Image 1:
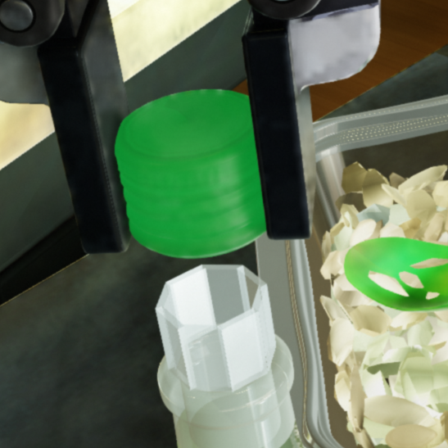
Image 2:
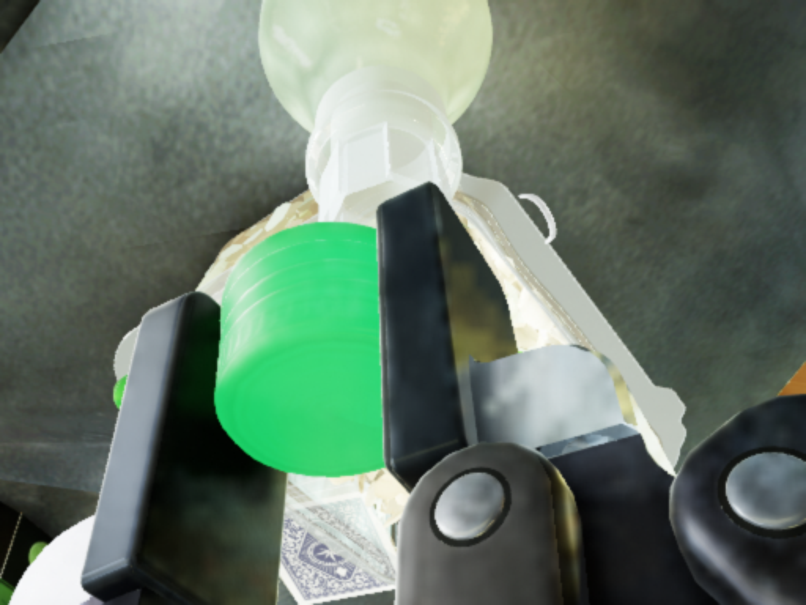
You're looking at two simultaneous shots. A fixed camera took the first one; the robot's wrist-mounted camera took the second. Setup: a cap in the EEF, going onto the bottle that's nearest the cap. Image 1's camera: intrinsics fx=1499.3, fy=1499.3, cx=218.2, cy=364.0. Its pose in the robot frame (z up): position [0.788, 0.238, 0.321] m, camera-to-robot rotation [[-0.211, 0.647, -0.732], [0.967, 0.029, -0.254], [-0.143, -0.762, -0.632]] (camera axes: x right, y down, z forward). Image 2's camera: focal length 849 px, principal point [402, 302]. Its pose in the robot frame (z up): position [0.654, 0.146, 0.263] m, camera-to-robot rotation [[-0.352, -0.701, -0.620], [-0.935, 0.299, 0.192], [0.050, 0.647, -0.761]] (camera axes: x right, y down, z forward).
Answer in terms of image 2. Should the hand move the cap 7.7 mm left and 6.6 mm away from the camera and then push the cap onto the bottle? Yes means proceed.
No. That move goes the wrong way. Shift the cap 7.7 mm right and 6.6 mm away from the camera. Then push it straight on.
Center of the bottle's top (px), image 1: [211, 296]
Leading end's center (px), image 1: [207, 220]
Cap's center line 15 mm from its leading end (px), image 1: [192, 139]
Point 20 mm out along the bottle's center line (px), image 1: [193, 203]
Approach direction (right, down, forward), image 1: [0.14, 0.76, 0.63]
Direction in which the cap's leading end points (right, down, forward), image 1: [0.15, 0.79, 0.60]
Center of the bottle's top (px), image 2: [388, 231]
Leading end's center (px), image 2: [331, 298]
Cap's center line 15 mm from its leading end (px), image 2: [333, 391]
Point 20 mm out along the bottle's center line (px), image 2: [393, 322]
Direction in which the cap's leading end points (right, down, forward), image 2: [-0.08, -0.67, 0.74]
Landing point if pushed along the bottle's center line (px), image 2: [333, 193]
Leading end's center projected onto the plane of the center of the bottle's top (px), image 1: [226, 328]
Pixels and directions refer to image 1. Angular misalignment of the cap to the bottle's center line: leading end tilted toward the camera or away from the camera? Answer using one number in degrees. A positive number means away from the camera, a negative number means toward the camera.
-3
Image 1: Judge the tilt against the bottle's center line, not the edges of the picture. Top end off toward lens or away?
away
